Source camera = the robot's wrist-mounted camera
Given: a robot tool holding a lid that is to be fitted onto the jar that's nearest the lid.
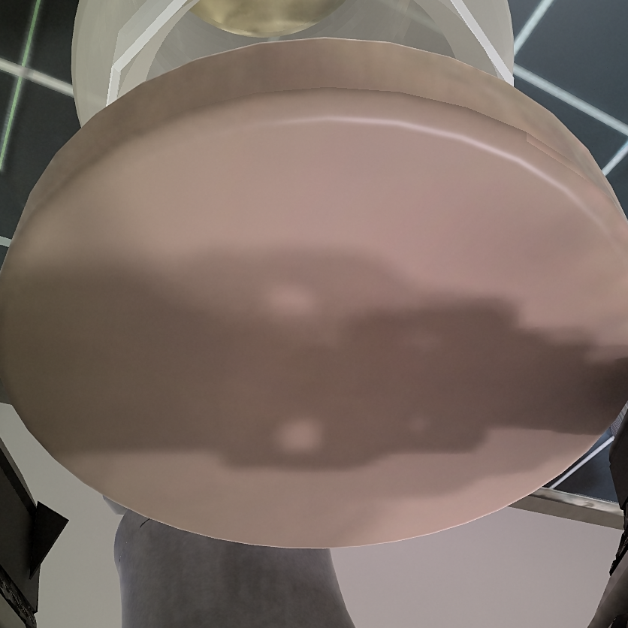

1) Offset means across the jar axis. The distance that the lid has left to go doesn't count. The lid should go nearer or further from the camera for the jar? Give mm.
Nearer, 17.1 mm.
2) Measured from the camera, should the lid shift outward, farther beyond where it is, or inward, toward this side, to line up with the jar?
Inward
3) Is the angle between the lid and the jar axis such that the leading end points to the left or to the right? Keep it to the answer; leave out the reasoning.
Right
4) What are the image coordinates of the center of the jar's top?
[312, 175]
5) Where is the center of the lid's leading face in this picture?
[322, 326]
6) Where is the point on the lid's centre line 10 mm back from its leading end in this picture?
[323, 366]
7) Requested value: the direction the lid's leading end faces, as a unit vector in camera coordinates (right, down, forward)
[-0.03, -0.73, 0.68]
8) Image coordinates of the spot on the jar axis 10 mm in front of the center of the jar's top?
[318, 205]
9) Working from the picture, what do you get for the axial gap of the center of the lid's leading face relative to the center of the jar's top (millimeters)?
23.1
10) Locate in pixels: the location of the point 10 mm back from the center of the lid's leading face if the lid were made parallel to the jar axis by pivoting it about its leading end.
[328, 366]
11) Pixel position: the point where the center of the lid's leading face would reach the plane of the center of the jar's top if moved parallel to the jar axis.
[309, 249]
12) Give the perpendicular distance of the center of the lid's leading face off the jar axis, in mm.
17.4
